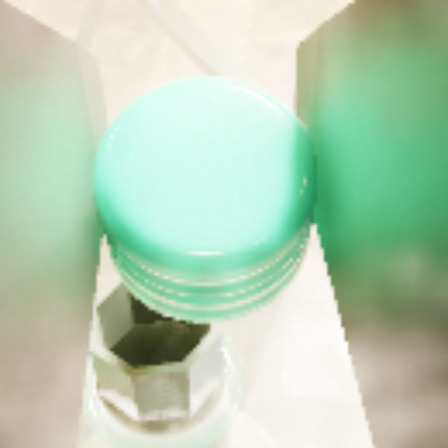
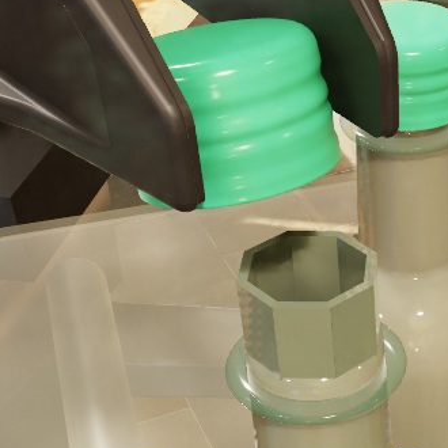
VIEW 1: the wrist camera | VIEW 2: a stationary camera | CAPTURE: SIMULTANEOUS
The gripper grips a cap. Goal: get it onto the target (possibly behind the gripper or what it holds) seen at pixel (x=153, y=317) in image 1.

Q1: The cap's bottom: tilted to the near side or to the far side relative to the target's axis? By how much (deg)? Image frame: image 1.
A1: Far side, 14°
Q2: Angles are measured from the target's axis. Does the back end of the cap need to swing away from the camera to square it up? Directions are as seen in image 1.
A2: Yes
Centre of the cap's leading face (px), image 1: (207, 228)
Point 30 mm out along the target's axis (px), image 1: (132, 168)
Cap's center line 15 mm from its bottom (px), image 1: (204, 168)
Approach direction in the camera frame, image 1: [0.06, 0.65, 0.76]
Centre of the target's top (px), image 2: (307, 267)
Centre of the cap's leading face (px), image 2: (242, 172)
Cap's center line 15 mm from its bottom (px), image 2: (211, 53)
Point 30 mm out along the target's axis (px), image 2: (289, 68)
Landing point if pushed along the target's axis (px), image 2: (257, 290)
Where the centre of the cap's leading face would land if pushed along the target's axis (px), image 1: (211, 313)
